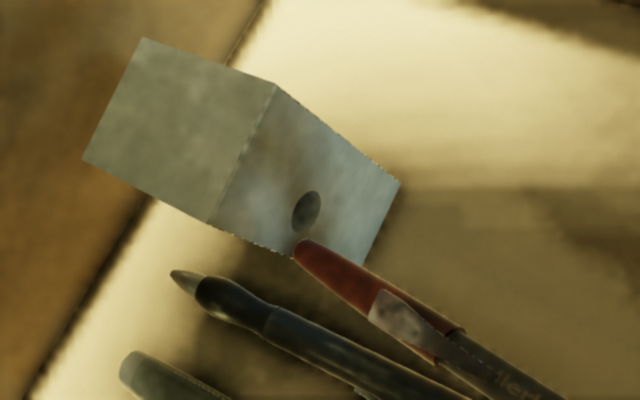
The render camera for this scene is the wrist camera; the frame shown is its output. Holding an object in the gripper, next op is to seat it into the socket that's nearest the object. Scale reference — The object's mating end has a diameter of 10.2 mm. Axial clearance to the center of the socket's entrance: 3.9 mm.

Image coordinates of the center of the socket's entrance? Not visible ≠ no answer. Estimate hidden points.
(306, 212)
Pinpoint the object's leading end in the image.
(303, 250)
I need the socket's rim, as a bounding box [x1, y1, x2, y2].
[291, 190, 320, 233]
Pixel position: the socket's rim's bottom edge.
(296, 233)
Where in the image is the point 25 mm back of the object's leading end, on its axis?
(362, 289)
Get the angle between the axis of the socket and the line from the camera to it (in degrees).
57.9
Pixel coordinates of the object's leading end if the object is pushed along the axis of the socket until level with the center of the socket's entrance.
(292, 245)
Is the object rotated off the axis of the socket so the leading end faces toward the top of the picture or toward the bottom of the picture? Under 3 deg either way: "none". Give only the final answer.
Up
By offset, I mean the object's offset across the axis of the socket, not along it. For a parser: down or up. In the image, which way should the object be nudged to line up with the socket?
up
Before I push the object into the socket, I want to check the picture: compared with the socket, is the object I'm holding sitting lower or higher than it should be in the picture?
lower
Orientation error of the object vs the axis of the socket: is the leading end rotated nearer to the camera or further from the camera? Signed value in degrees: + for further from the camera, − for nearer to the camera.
12.8
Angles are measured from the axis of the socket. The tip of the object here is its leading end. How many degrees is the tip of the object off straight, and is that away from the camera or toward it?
12.8°, away from the camera
